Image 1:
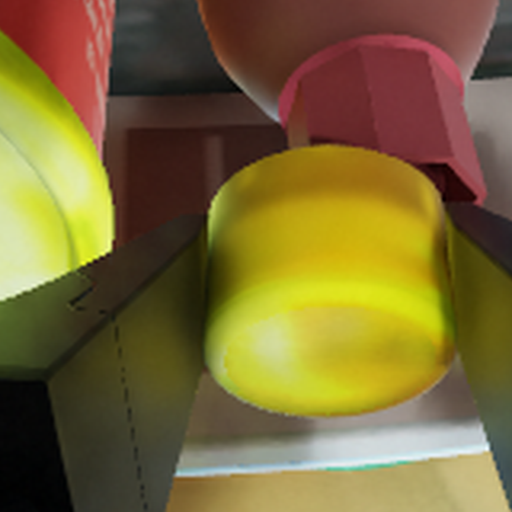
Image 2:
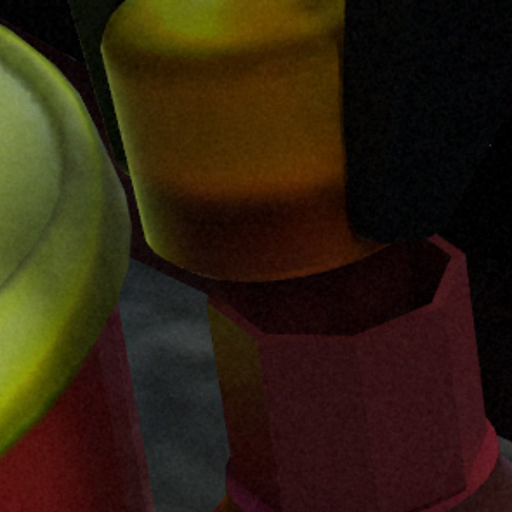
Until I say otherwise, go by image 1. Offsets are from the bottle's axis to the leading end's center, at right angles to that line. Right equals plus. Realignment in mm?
9.7 mm
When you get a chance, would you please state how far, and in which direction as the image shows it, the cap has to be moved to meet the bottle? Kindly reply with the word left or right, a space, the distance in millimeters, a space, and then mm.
right 9.7 mm
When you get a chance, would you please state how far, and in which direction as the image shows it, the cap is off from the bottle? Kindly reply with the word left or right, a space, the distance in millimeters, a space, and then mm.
left 9.7 mm
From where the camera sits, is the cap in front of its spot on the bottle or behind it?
in front
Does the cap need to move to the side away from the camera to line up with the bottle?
Yes
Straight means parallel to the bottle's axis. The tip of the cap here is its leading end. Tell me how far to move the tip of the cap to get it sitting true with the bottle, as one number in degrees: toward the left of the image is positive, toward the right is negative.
5.1°
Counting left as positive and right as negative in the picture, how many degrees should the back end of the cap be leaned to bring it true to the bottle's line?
-5.1°
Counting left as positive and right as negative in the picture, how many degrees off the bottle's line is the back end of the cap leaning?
5.1°
